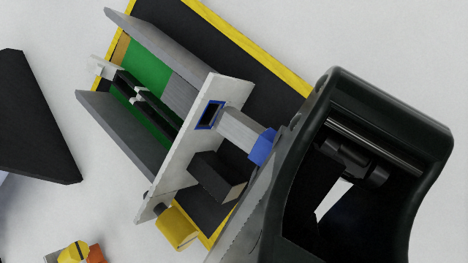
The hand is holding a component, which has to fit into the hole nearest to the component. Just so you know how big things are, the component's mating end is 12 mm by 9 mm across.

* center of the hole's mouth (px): (210, 115)
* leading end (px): (220, 115)
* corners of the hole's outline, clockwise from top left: (210, 103), (222, 104), (210, 126), (197, 127)
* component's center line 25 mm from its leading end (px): (262, 144)
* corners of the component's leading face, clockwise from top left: (219, 108), (228, 104), (220, 122), (211, 126)
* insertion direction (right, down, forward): [-0.70, -0.58, 0.42]
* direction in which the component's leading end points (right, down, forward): [-0.79, -0.55, 0.26]
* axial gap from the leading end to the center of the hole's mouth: 4 mm
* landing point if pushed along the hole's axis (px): (214, 111)
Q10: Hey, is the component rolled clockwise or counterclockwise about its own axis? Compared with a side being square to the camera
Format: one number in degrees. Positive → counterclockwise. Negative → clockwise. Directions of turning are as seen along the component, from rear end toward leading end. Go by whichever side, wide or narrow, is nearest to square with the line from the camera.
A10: 30
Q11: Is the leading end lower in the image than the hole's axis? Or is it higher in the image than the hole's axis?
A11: higher
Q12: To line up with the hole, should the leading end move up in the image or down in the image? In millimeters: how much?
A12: down, 3 mm
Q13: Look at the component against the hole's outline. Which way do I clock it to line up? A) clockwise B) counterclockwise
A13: A
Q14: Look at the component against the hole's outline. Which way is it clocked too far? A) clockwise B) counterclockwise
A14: B
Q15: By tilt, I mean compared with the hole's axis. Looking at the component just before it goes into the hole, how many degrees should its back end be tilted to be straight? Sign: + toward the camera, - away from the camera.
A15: +10°
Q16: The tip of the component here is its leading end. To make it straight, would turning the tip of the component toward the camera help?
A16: No
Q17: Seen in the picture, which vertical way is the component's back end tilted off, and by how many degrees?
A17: Up, 5°
